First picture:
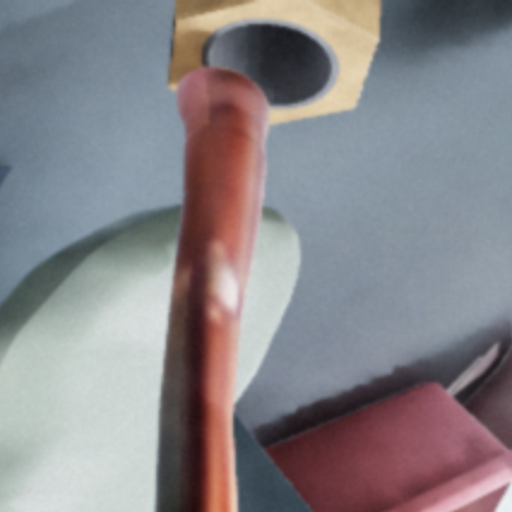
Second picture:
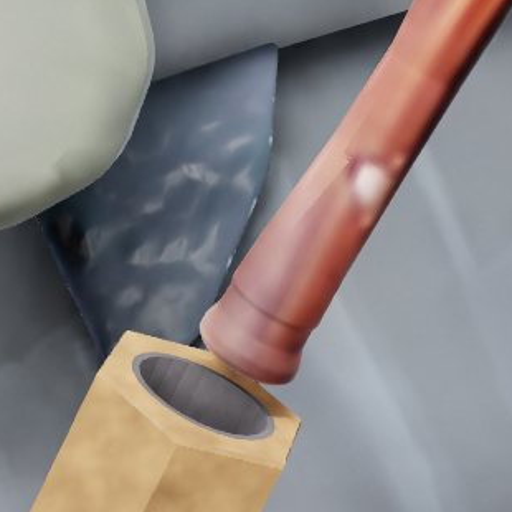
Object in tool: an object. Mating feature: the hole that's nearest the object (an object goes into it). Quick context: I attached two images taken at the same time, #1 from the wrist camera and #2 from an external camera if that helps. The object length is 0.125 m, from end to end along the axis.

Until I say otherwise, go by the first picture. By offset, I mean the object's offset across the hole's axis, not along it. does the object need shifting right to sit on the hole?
yes
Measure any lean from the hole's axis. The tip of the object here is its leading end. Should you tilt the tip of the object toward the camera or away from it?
toward
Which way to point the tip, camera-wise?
Toward the camera.
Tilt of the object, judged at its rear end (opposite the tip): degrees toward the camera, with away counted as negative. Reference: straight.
5°
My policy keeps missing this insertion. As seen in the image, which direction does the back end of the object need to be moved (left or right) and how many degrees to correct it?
Left, 2 degrees
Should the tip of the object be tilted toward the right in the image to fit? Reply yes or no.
yes
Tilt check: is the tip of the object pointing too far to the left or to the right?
left
